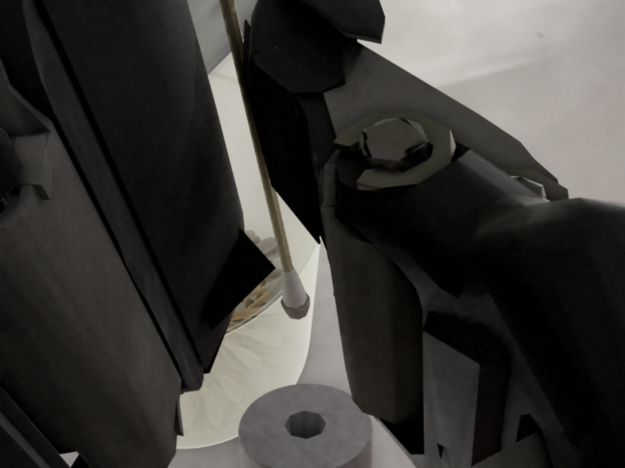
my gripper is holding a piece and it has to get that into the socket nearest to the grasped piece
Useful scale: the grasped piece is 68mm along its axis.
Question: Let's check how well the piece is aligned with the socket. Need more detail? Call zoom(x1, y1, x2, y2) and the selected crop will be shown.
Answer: zoom(110, 108, 470, 468)
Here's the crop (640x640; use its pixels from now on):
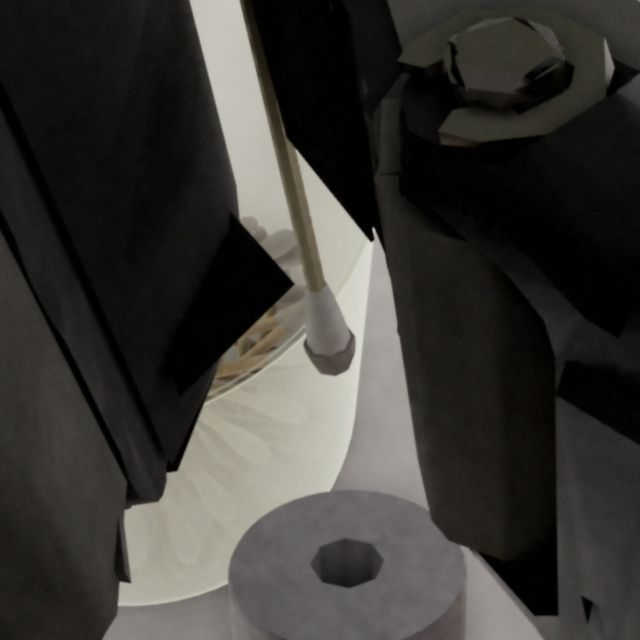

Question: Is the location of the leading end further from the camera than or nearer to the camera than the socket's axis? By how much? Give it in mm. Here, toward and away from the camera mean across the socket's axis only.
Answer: Further, 4.1 mm

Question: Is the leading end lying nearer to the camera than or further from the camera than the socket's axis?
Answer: Further

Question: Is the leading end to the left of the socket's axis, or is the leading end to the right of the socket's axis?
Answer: Left

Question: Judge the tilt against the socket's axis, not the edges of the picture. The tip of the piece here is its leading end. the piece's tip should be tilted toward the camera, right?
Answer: yes

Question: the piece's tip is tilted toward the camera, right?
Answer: no
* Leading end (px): [335, 368]
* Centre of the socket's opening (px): [347, 562]
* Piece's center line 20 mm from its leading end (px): [305, 235]
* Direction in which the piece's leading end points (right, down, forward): [0.14, 0.76, 0.64]

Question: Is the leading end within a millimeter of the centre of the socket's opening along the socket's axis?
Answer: No
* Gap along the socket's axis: 24.0 mm
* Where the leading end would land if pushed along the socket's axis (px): [340, 539]
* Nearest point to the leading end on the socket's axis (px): [342, 388]
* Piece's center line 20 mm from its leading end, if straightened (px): [330, 205]
